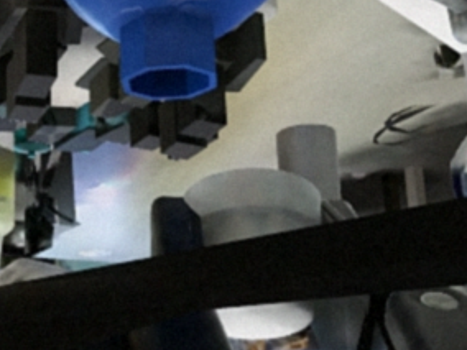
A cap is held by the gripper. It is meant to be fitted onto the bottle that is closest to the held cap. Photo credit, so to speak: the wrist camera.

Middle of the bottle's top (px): (169, 83)
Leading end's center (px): (250, 200)

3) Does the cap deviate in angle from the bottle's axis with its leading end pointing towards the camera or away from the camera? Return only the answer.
Away

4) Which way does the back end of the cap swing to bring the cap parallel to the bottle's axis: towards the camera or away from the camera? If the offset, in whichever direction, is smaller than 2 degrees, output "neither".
Away
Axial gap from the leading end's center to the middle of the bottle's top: 26.3 mm

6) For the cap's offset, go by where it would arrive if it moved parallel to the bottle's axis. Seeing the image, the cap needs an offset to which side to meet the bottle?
The left

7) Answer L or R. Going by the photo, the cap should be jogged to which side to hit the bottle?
L
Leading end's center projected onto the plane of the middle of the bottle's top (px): (242, 66)
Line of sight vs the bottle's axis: 69 degrees

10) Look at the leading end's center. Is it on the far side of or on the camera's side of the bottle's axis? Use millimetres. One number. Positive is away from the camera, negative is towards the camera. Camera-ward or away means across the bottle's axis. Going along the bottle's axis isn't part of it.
-6.5
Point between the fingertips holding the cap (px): (245, 240)
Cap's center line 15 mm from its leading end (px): (255, 275)
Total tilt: 15 degrees
